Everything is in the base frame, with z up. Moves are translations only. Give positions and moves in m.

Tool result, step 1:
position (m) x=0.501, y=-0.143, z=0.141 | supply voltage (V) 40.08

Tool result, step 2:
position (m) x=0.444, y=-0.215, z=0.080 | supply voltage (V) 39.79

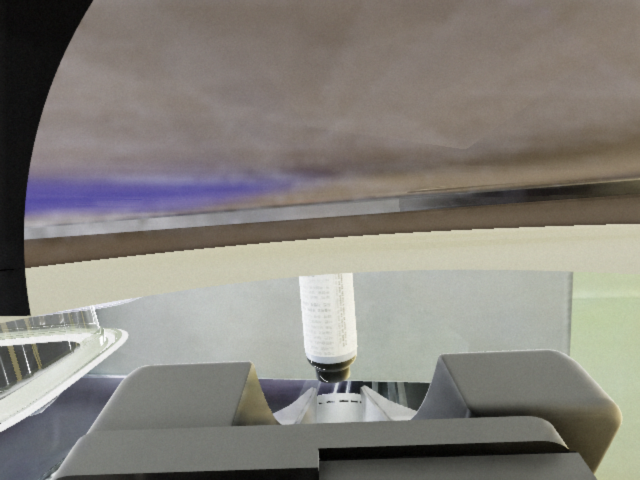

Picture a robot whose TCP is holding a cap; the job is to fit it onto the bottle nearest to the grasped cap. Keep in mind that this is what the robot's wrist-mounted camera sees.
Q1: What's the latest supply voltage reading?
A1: 39.79 V
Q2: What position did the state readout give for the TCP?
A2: x=0.444, y=-0.215, z=0.080
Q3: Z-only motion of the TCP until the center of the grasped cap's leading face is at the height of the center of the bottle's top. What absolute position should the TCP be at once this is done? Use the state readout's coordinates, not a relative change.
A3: x=0.444, y=-0.215, z=0.069
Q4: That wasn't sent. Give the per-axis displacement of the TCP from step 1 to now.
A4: x=-0.057, y=-0.072, z=-0.061
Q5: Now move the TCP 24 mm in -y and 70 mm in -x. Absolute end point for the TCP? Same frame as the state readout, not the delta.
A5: x=0.374, y=-0.239, z=0.080
